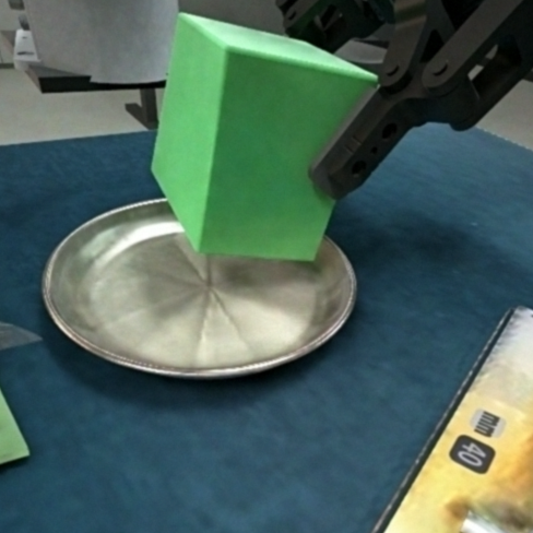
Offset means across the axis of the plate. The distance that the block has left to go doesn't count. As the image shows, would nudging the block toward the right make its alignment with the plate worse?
Yes

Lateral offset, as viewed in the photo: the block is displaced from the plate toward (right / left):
Right

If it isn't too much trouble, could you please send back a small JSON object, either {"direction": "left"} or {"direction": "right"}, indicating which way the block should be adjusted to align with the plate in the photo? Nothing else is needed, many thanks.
{"direction": "left"}

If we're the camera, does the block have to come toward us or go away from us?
toward us

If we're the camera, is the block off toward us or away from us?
away from us

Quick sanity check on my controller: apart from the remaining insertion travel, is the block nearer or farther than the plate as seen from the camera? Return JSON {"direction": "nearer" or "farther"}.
{"direction": "farther"}

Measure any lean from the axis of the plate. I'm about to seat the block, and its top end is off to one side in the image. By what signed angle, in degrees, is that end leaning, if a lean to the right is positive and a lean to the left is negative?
15°

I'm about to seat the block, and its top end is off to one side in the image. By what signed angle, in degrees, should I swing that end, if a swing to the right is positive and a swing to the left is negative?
-15°
